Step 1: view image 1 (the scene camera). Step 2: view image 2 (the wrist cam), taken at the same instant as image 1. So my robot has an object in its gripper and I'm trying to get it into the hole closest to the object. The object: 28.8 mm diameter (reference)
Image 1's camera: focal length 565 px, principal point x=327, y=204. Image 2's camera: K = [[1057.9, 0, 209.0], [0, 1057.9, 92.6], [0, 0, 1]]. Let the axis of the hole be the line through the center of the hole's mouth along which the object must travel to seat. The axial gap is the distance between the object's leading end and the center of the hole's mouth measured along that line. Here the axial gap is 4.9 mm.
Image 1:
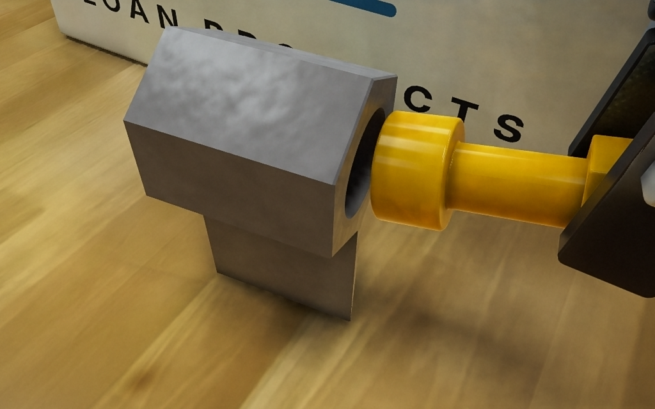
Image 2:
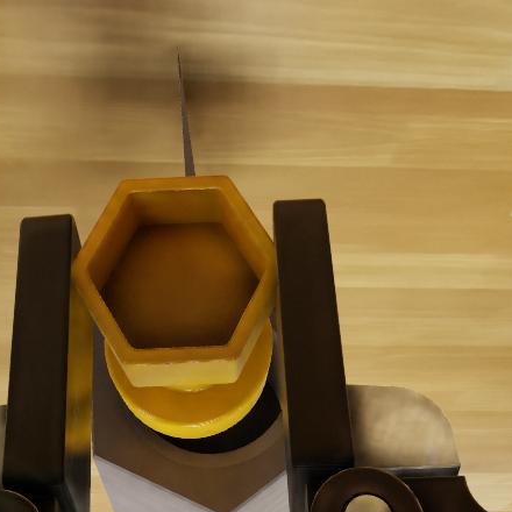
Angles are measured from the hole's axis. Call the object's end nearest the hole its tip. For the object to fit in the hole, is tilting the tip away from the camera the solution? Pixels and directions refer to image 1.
No

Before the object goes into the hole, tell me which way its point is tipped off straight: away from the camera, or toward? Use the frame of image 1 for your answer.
Away

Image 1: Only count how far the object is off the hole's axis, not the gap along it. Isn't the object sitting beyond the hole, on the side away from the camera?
Yes

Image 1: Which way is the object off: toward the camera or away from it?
Away from the camera, 3.5 mm.

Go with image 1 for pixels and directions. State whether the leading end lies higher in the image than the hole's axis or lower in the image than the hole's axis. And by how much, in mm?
higher, 1.2 mm

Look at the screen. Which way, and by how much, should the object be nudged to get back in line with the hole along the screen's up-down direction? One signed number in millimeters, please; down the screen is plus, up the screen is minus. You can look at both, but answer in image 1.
+1.2 mm

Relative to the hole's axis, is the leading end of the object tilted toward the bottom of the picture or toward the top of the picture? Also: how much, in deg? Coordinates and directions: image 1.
down, 7 deg
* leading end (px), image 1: x=387, y=165
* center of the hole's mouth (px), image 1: x=365, y=164
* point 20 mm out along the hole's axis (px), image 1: x=441, y=186
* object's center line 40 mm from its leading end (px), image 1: x=548, y=189
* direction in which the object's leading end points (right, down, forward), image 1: [-0.92, -0.17, 0.36]
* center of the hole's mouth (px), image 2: x=210, y=373
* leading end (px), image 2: x=191, y=357
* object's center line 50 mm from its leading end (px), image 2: x=181, y=293
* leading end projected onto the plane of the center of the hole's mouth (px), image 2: x=191, y=366
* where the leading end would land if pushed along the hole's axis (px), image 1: x=369, y=160

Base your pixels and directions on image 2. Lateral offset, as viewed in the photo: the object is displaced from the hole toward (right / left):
Left

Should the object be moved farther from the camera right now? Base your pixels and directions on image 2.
No
